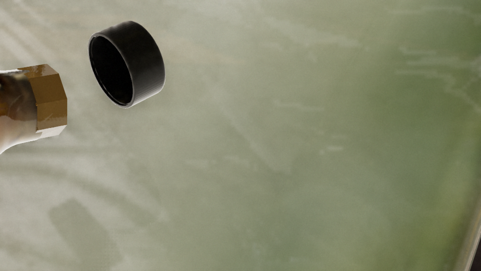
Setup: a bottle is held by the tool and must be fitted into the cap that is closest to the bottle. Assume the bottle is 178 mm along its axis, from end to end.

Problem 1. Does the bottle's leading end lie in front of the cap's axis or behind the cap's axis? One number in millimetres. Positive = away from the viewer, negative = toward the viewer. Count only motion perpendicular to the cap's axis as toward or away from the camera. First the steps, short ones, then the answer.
Leading end at [53, 99], cap at [111, 71]
Gap along the axis ≈ 25.9 mm
Pushed straight in, it lands at [112, 72]
Its miss has a component of 0.4 px toward the viewer
Scale that way ≈ 1.16 px/mm
Offset = 0.4 / 1.16 = 0.3 mm
So: -0.3
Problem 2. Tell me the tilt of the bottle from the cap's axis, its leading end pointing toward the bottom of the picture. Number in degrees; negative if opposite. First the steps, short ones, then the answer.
Leading end at [53, 99]
10 mm back along its center line: [27, 103]
If it were straight, that would be at [29, 110]
The difference has a component of 6.7 px toward the top of the picture
At about 2.82 px/mm, that's 6.7 / 2.82 = 2.4 mm
Its back end leans asin(2.4 / 10) = 14° that way, so its leading end points toward the bottom of the picture
So: 14
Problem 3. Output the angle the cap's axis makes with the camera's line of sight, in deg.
64
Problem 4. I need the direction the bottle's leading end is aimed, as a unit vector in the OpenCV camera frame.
[0.83, -0.17, 0.53]
